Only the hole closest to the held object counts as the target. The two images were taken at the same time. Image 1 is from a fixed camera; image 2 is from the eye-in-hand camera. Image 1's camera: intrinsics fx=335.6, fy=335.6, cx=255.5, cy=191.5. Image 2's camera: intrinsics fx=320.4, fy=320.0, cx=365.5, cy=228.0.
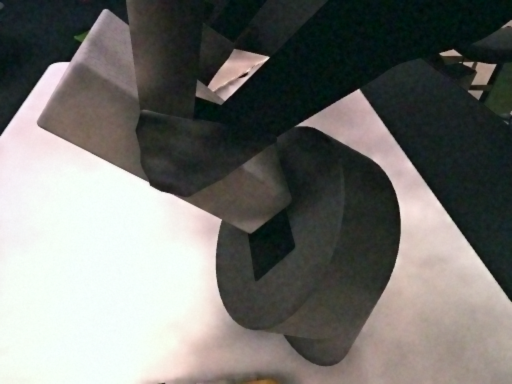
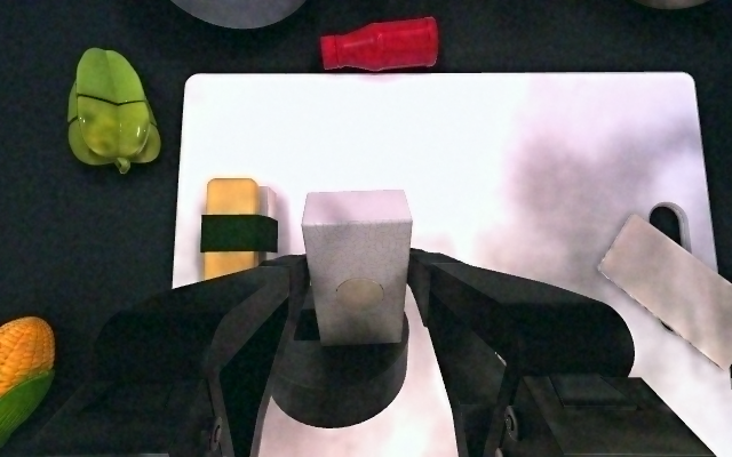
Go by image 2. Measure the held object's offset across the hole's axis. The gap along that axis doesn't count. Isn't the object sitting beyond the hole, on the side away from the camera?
No

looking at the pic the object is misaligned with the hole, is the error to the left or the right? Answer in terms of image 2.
to the right

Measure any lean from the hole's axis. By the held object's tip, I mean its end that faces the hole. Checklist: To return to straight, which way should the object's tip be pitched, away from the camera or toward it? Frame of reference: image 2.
The tip should be pitched 11° toward the camera.

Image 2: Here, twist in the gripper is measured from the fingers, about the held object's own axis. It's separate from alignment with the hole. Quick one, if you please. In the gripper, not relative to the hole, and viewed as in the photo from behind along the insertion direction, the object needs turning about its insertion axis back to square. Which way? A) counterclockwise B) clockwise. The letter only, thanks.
B

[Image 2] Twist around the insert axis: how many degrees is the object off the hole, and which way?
2°, counterclockwise

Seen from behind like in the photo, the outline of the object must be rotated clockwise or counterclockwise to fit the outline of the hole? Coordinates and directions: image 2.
clockwise
